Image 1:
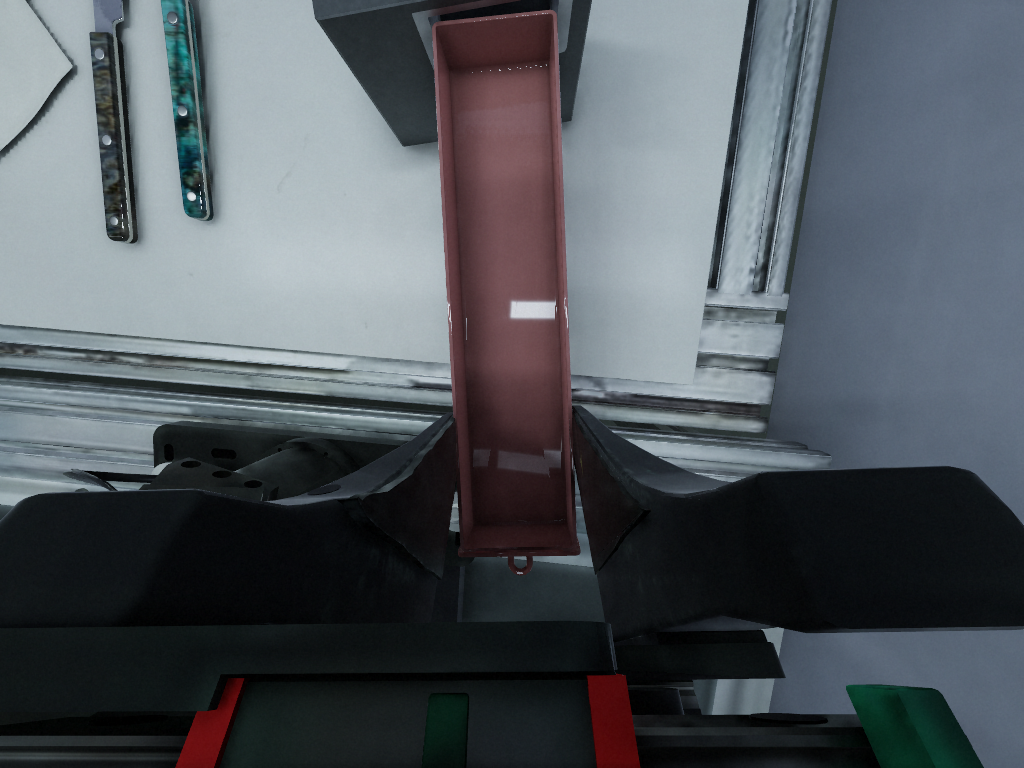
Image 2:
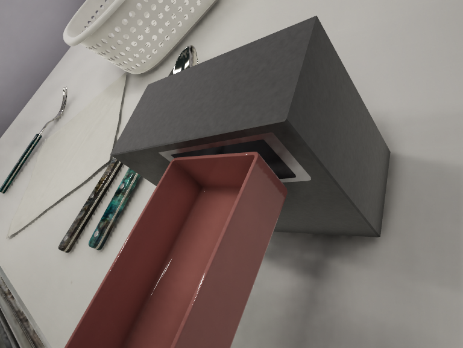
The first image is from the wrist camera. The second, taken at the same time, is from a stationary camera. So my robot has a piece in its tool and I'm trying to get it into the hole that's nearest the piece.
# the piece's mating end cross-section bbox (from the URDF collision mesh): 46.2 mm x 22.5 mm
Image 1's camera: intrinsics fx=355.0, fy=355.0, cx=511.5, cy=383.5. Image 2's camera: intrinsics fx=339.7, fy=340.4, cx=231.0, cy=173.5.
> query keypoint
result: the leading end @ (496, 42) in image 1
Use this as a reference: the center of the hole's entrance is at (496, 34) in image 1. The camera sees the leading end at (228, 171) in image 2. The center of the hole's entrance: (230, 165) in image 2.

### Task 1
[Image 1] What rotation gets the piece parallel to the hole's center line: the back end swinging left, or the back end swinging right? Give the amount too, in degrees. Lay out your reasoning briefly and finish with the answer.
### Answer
Leading end at (496, 42)
50 mm back along its center line: (502, 172)
If it were straight, that would be at (510, 175)
The difference has a component of 7.1 px left
At about 2.45 px/mm, that's 7.1 / 2.45 = 2.9 mm
Its back end leans asin(2.9 / 50) = 3° that way, so its leading end points right
Answer: Right, 3 degrees
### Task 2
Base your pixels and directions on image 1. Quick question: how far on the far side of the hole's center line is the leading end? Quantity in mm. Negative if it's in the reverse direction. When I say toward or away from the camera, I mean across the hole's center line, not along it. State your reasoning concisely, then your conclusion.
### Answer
Image 1: leading end at (496, 42), hole at (496, 34)
Image 2: leading end at (228, 171), hole at (230, 165)
Let g be the gap along the axis, d the offset away from image 1's camera, and s the offset to the right in image 1
s ≈ -0.2 mm
In image 1 it looks 2.3 mm out along the axis: 0.79 g + 0.61 d = 2.3
In image 2 it looks 0.0 mm across the axis (right is positive): 0.72 d + 0.69 s = 0.0
Solving: g = 2.8 mm, d = 0.2 mm
Answer: +0.2
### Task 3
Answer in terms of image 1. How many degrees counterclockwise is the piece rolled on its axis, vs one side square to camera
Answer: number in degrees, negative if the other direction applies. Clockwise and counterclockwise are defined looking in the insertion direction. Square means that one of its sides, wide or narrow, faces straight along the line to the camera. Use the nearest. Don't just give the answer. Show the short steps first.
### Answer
Across its leading end, its midline runs from (439, 48) to (554, 36)
Square to the camera, that would run from (439, 45) to (553, 39)
So it's rolled about 3° counterclockwise
Answer: +3
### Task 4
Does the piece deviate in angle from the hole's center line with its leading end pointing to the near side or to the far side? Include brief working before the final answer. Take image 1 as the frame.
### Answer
If it were straight, the piece would be seen about 53° from end-on
It's seen about 49° from end-on
Its back end leans 53 - 49 = 4° to the near side, so its leading end points to the far side
Answer: Far side
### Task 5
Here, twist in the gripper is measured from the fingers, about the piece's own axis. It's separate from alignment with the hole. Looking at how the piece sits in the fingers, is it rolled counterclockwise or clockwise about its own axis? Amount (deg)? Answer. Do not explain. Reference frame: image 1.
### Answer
Counterclockwise, 1 degree
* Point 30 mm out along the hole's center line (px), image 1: (504, 115)
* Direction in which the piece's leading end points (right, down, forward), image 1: [-0.05, -1.00, -0.05]
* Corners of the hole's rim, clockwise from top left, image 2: (170, 154), (263, 139), (298, 177), (207, 183)
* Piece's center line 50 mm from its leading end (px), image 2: (169, 296)
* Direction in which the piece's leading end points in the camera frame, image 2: [0.38, -0.82, 0.43]
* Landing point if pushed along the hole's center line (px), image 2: (230, 165)
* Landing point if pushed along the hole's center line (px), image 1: (495, 34)
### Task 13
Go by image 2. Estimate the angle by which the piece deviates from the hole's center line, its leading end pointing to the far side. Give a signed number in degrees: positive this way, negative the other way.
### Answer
0
